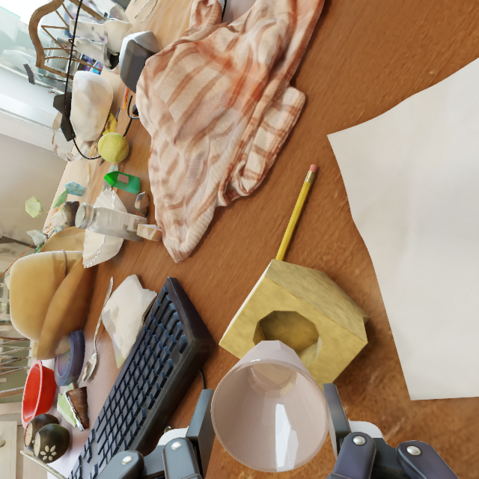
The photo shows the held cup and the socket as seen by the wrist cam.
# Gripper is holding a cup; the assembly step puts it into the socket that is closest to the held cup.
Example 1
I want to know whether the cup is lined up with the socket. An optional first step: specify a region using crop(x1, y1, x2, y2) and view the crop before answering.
crop(170, 260, 370, 460)
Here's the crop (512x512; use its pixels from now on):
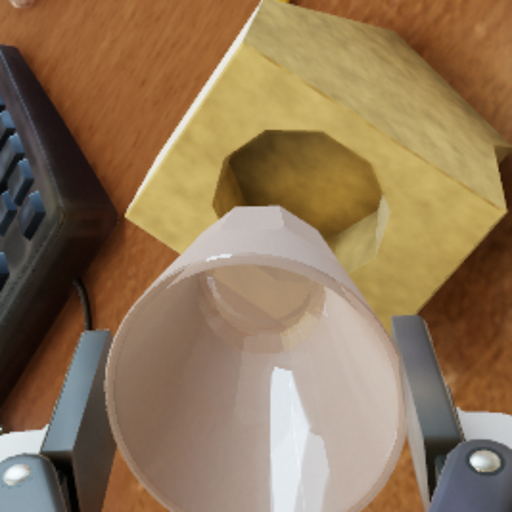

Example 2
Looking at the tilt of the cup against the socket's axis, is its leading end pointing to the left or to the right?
left

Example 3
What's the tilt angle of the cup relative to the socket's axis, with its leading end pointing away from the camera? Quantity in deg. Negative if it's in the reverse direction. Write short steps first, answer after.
If it were straight, the cup would be seen about 36° from end-on
It's seen about 25° from end-on
Its back end leans 36 - 25 = 11° nearer to the camera, so its leading end points further from the camera
So: 11

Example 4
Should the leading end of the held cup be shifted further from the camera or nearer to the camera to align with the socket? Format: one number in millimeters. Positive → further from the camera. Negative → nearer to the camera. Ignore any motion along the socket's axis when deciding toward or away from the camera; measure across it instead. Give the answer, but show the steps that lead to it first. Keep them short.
Leading end at [262, 269], socket at [298, 208]
Gap along the axis ≈ 16.1 mm
Pushed straight in, it lands at [271, 234]
Its miss has a component of 32.9 px further from the camera
Scale that way ≈ 3.19 px/mm
Offset = 32.9 / 3.19 = 10.3 mm
So: -10.3

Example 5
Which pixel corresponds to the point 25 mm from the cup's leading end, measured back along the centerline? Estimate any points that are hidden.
[259, 317]

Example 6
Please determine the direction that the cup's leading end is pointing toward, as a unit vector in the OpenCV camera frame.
[0.12, -0.08, 0.99]

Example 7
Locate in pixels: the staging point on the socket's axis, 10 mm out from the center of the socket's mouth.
[294, 228]

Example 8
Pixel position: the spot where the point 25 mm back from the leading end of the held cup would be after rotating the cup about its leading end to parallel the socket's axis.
[245, 333]
